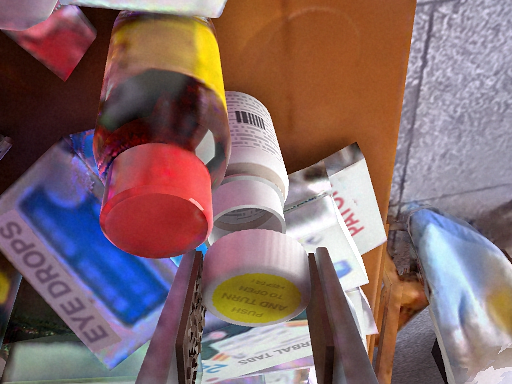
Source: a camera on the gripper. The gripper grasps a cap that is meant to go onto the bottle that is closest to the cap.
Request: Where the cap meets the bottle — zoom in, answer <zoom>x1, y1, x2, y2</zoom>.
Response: <zoom>180, 150, 340, 310</zoom>
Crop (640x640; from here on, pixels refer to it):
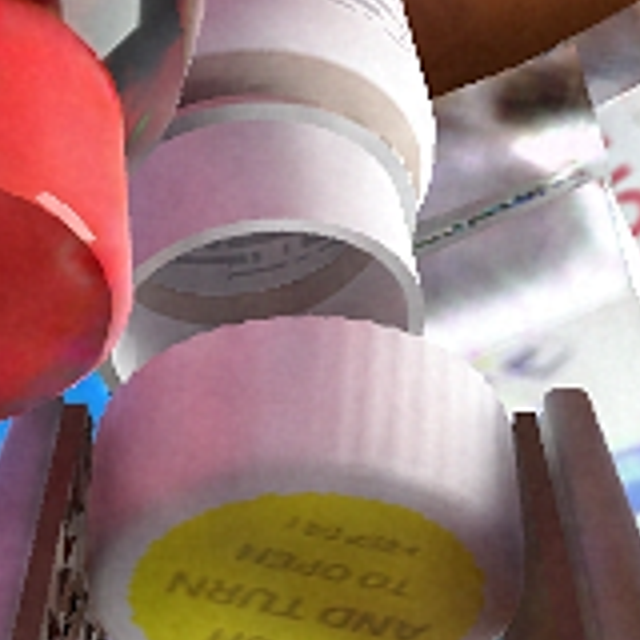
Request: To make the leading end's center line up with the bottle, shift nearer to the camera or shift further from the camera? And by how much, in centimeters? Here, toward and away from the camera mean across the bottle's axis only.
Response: Nearer, 0.26 cm
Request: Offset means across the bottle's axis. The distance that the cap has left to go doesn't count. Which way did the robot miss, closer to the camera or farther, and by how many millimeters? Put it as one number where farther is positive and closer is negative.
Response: +2.6 mm
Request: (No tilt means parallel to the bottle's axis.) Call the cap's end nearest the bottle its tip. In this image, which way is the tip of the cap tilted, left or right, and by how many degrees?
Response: Right, 7.3 degrees
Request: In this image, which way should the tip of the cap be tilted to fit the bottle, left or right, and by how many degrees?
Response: Left, 7.3 degrees
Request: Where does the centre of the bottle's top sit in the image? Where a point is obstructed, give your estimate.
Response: (261, 336)
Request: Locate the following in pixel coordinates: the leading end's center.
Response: (304, 454)
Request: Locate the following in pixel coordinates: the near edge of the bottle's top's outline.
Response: (241, 221)
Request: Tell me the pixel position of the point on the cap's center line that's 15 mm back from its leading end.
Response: (306, 599)
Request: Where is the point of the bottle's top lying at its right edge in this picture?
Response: (426, 307)
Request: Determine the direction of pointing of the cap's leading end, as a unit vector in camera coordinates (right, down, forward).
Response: [-0.01, -0.69, 0.72]
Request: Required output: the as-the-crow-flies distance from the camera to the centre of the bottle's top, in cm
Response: 17.4 cm
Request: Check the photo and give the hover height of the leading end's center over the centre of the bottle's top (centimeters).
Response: 1.23 cm
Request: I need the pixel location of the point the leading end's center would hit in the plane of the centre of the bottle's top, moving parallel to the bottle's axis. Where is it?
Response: (285, 350)
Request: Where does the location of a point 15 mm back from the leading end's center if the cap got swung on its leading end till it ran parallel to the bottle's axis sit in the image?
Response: (329, 597)
